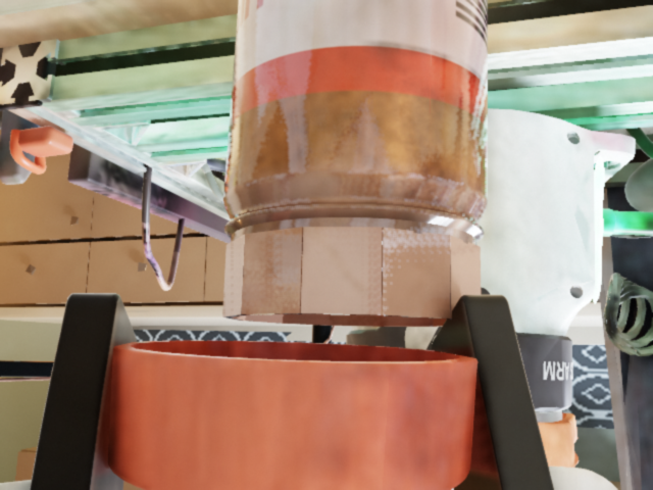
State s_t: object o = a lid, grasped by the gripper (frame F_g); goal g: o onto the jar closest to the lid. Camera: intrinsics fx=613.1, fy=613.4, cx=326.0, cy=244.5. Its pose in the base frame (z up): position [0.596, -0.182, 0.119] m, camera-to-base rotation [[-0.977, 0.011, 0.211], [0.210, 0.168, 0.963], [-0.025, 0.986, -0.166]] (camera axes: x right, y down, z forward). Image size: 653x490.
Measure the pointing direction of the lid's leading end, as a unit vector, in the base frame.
[-0.02, -0.05, -1.00]

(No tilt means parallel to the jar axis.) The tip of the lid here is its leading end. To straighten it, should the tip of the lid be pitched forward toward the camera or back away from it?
The tip should be pitched back away from the camera.

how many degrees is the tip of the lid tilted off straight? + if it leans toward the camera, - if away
+3°

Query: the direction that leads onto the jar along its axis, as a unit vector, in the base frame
[0.00, 0.00, -1.00]

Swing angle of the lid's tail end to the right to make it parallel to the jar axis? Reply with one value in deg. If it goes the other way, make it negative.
1

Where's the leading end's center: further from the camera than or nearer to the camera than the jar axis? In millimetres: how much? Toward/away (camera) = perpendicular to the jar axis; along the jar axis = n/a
Can't tell exactly from this view: somewhere between 34.0 mm nearer and 20.0 mm nearer. I'd look again from closer, or from another side.

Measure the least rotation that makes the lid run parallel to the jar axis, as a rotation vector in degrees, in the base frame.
[3, -1, 0]

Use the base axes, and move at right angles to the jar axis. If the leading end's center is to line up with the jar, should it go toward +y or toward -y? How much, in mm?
23.7 mm +y

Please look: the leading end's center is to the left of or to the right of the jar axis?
Left

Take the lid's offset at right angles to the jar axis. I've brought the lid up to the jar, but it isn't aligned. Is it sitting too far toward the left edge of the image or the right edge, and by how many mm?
The left edge, 9.5 mm
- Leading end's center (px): (297, 348)
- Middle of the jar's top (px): (351, 321)
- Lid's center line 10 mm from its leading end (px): (294, 411)
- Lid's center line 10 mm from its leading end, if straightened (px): (295, 412)
